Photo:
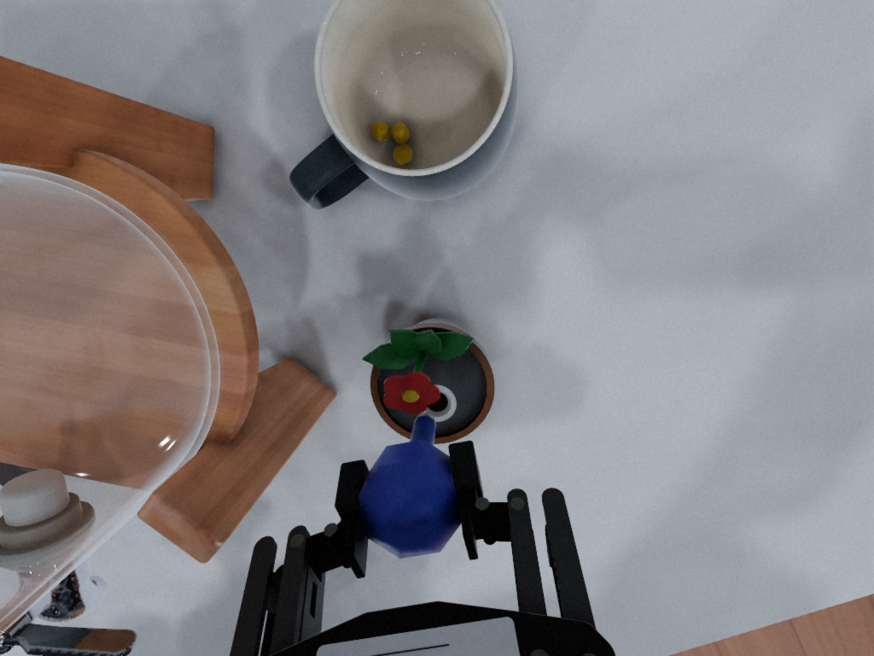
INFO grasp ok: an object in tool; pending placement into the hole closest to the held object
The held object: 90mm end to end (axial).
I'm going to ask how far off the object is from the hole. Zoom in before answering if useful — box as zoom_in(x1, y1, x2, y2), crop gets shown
zoom_in(370, 360, 490, 480)
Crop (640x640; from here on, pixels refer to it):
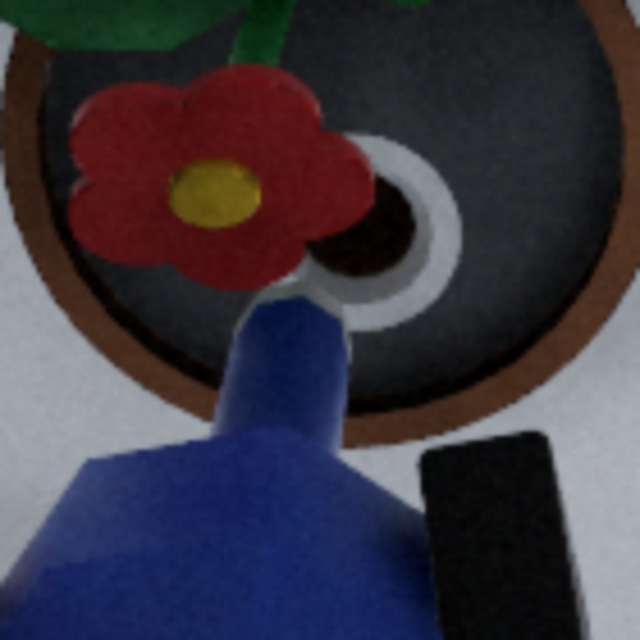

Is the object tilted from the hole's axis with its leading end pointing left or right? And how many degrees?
left, 1°

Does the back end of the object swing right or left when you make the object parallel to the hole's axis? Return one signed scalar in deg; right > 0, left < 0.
-1

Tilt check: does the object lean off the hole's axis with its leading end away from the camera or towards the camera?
away

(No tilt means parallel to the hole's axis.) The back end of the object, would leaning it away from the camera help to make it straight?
Yes

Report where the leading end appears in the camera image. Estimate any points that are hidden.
[296, 324]

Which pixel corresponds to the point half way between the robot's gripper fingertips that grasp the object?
[219, 609]

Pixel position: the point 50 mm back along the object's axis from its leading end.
[254, 560]

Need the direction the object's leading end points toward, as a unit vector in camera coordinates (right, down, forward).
[0.04, -0.14, 0.99]

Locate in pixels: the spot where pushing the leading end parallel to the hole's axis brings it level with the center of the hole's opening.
[318, 225]

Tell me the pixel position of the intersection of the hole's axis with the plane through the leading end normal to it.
[335, 333]
